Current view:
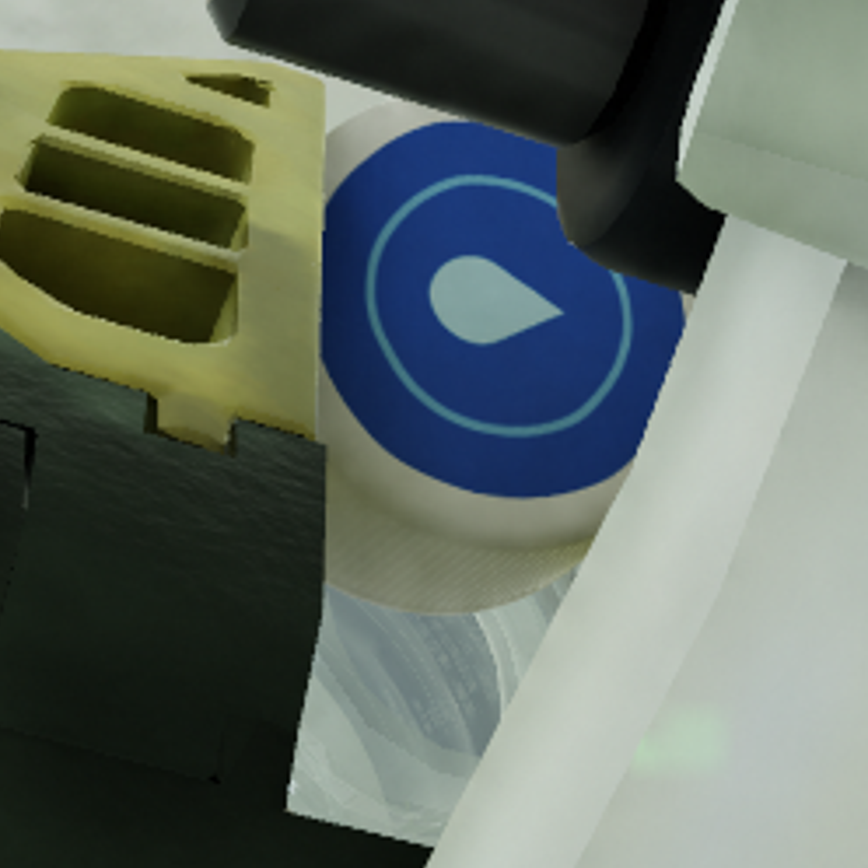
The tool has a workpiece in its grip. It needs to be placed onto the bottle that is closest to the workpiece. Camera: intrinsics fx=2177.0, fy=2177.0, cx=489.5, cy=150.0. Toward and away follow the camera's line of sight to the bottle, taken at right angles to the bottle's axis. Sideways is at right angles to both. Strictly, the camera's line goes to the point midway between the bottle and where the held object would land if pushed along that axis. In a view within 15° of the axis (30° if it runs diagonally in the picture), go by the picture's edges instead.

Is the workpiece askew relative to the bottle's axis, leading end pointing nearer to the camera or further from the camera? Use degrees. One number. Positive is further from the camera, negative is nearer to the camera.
7
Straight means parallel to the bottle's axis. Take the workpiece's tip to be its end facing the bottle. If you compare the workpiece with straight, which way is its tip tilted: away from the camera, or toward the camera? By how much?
Away from the camera, 7 degrees
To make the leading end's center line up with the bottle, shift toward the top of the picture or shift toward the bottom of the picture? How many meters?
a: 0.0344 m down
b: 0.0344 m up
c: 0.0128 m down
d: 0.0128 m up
c
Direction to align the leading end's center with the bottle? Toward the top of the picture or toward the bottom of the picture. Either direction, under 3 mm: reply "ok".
Down
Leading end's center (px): x=422, y=386
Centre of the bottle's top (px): x=487, y=587
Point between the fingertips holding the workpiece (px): x=460, y=214
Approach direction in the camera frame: [-0.42, 0.48, 0.77]
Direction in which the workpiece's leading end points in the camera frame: [-0.34, 0.42, 0.84]
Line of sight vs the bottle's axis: 32°
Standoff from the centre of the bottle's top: 0.0036 m
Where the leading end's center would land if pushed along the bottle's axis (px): x=401, y=406
